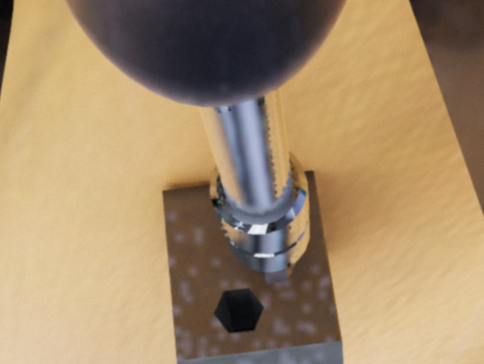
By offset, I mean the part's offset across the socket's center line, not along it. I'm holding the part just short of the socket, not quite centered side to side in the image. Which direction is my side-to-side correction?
Leftward.
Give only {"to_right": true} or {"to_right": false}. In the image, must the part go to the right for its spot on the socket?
{"to_right": false}
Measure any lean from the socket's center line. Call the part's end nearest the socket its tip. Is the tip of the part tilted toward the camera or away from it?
away
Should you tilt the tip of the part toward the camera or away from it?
toward
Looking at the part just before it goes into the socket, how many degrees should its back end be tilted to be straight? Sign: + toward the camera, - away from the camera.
-11°
